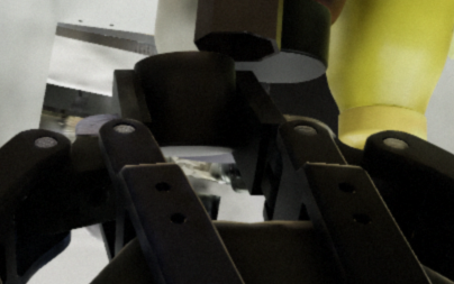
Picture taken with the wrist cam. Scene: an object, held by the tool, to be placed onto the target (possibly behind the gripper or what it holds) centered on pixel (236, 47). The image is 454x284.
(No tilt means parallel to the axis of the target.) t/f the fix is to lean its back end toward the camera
true
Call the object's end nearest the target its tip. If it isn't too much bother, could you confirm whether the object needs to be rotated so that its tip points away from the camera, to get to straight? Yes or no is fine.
Yes
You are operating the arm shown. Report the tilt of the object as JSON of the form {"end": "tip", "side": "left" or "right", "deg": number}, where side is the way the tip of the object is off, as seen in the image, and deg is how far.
{"end": "tip", "side": "left", "deg": 7}
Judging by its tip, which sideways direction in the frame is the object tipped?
Left
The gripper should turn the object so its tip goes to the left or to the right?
So the tip goes to the right.
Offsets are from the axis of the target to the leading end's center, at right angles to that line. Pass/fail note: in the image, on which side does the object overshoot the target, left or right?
Left
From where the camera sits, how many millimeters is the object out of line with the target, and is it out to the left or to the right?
14.9 mm, to the left
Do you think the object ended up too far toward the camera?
No
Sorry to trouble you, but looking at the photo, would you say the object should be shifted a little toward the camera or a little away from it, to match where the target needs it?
toward
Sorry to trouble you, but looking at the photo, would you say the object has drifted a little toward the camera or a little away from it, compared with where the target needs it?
away
